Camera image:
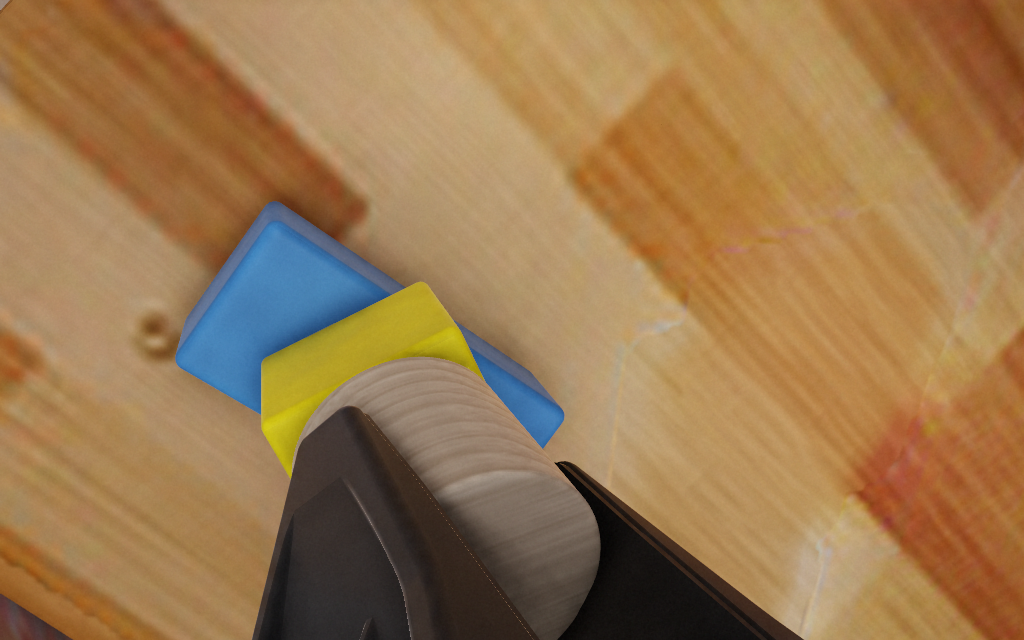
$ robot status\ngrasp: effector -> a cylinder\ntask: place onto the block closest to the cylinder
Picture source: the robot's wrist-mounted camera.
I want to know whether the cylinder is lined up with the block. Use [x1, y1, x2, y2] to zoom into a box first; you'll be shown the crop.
[20, 20, 640, 640]
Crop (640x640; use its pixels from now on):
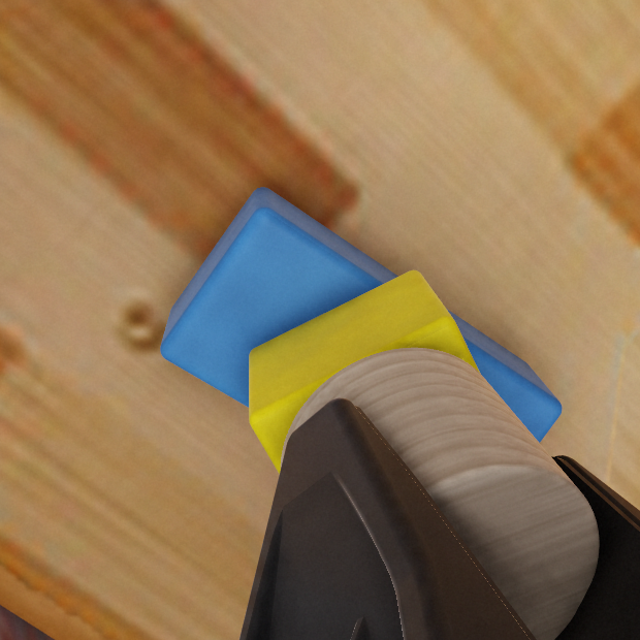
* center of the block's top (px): (402, 464)
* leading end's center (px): (394, 449)
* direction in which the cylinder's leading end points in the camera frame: [-0.41, -0.40, 0.82]
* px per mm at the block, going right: 7.2
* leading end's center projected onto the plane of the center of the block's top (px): (389, 435)
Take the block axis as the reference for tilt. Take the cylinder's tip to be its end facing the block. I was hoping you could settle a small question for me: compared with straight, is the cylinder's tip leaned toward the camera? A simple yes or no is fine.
Yes
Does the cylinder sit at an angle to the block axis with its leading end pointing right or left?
left
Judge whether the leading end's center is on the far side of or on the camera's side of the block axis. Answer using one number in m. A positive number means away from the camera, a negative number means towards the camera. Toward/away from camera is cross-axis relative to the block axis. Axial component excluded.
-0.0050
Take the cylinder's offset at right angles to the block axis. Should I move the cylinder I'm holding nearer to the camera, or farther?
I should move it farther.
